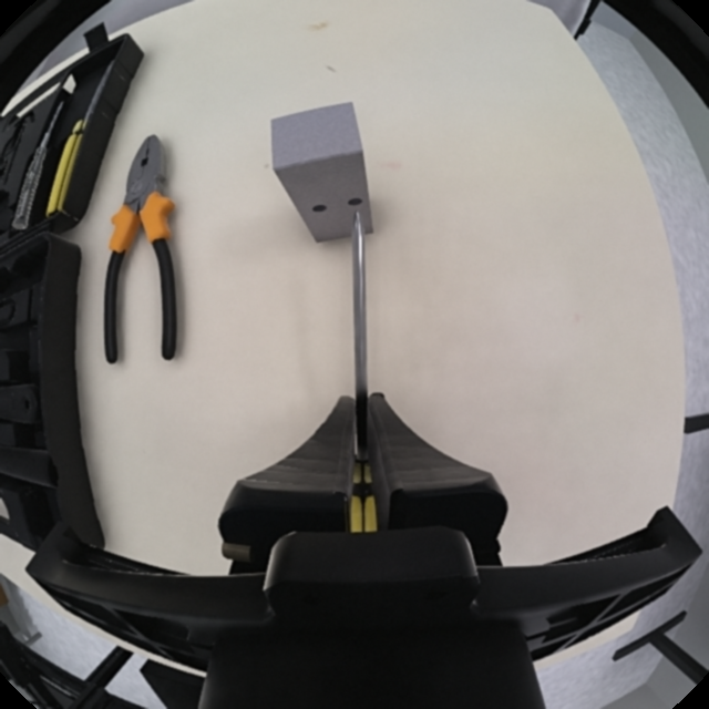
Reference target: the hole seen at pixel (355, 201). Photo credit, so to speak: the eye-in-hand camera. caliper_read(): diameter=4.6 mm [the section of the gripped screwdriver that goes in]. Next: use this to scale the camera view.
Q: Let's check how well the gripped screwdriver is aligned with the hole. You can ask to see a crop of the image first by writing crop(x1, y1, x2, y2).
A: crop(290, 120, 450, 280)
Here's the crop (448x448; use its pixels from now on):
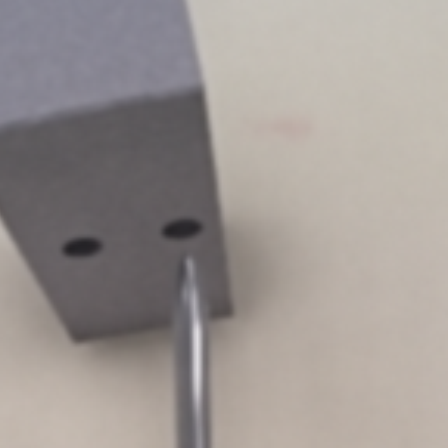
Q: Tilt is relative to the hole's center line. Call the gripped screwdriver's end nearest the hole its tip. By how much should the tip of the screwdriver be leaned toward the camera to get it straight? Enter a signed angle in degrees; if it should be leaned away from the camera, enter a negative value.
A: -10°
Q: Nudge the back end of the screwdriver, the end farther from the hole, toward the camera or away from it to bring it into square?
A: Toward the camera
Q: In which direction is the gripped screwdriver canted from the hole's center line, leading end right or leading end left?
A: right
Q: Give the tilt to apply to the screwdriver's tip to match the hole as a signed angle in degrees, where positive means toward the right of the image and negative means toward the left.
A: -8°
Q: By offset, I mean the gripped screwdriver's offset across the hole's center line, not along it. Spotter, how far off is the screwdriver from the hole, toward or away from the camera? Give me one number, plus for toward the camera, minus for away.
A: +9.3 mm
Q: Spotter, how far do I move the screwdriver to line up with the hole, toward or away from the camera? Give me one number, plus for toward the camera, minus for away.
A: -9.3 mm
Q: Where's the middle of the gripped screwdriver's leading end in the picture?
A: (189, 254)
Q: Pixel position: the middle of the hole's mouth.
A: (182, 229)
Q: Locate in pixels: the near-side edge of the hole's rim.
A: (180, 219)
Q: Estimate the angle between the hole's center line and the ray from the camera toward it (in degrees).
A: 61
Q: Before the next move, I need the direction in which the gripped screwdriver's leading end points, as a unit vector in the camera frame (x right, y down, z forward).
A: [-0.02, -0.99, -0.13]
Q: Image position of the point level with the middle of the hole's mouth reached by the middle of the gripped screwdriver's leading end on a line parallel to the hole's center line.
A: (179, 196)
